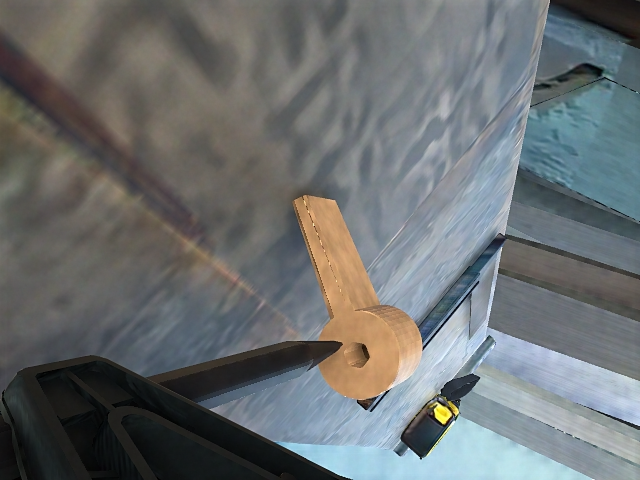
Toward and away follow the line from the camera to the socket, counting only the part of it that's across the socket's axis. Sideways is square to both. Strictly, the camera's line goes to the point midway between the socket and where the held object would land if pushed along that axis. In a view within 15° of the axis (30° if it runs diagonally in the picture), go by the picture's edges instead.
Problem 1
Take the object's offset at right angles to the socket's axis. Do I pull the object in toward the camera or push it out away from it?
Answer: Pull it in toward the camera, 2 mm.
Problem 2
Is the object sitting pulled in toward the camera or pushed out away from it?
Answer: Pushed out away from the camera, 2 mm.
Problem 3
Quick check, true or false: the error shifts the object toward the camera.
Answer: False
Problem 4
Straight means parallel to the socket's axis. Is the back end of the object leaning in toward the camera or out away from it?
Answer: away
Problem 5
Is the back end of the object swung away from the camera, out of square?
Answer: Yes
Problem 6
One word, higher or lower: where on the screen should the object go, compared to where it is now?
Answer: lower
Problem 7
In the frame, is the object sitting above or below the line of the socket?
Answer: Above
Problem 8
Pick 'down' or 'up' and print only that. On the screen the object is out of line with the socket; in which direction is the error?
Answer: up
